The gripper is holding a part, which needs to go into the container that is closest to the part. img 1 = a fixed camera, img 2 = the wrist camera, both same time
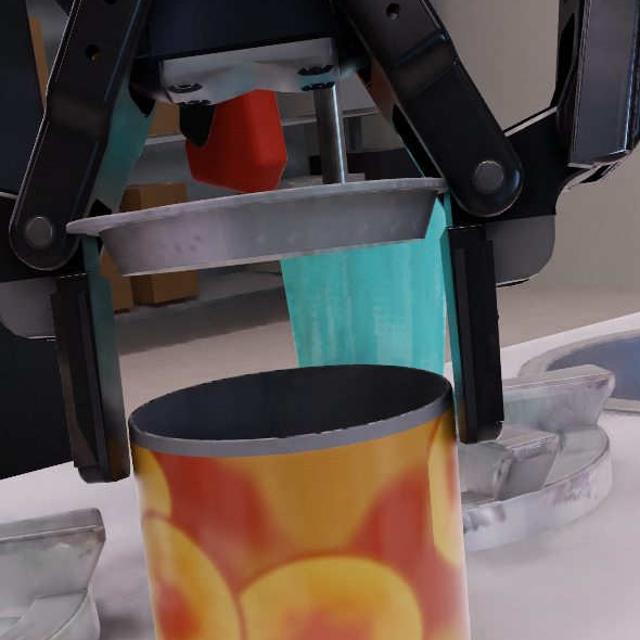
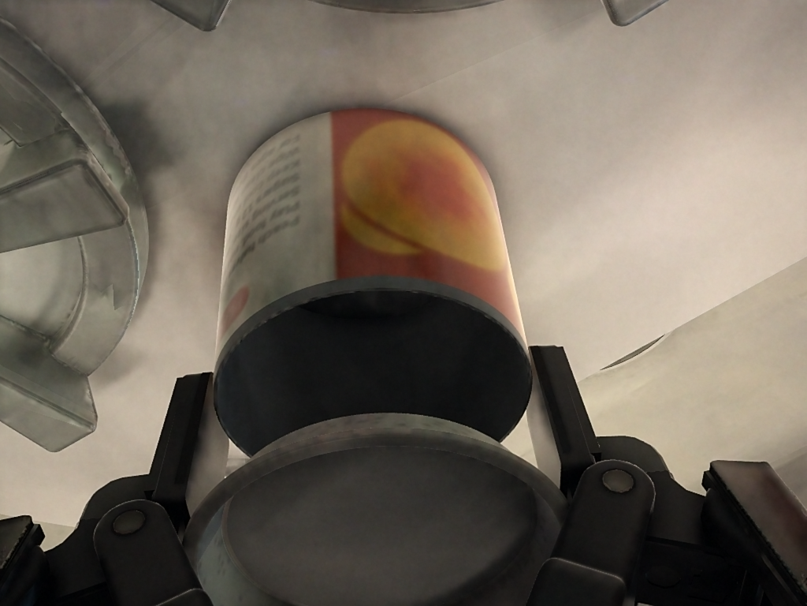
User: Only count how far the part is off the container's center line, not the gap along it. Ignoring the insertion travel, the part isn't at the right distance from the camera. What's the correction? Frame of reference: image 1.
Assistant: Move it farther from the camera.
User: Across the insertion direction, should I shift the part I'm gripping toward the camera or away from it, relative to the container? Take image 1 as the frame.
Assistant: I should shift it away from the camera.
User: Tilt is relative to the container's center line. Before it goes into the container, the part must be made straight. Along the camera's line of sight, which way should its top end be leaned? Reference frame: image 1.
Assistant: Toward the camera
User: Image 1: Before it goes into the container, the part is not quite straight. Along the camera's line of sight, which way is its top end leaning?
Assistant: Away from the camera
